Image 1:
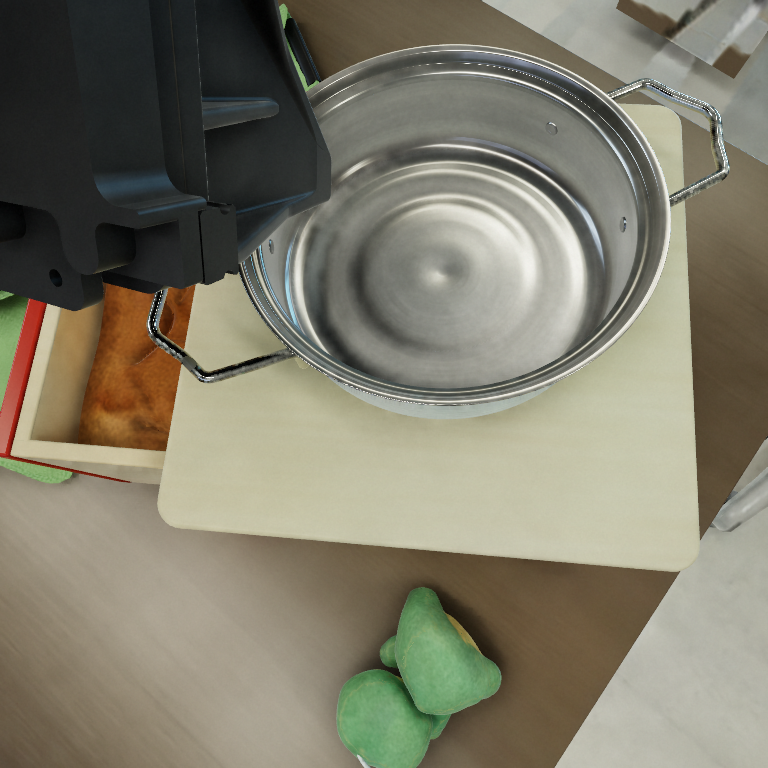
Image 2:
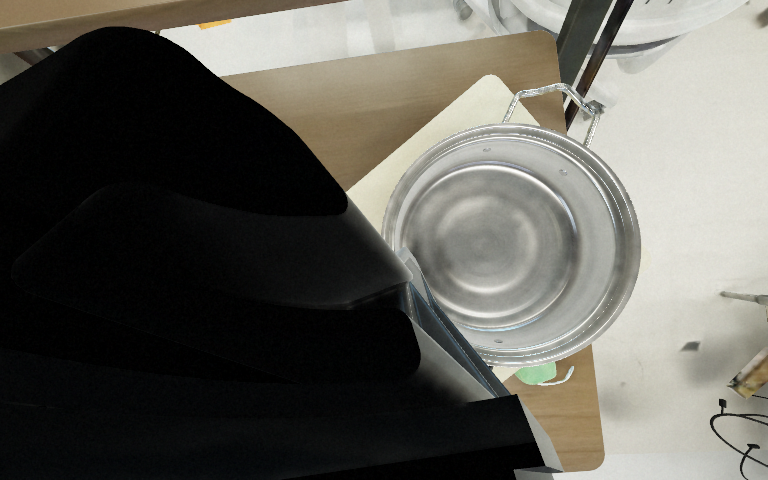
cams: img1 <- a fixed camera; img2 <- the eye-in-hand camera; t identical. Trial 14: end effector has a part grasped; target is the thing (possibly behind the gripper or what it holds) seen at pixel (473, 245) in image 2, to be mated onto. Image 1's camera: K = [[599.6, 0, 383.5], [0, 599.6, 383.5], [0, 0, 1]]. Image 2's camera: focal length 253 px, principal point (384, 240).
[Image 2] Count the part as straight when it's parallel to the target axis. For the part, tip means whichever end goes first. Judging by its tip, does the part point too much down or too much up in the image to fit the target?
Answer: down
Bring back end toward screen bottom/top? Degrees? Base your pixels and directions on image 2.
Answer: Toward screen bottom, 3°
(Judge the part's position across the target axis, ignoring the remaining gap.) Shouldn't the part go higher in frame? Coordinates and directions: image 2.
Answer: No
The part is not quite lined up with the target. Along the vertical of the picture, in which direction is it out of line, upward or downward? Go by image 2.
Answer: Upward
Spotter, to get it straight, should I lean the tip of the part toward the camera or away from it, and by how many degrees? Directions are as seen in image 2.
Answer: Toward the camera, 7°
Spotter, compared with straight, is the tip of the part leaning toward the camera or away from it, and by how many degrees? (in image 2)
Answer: Away from the camera, 7°
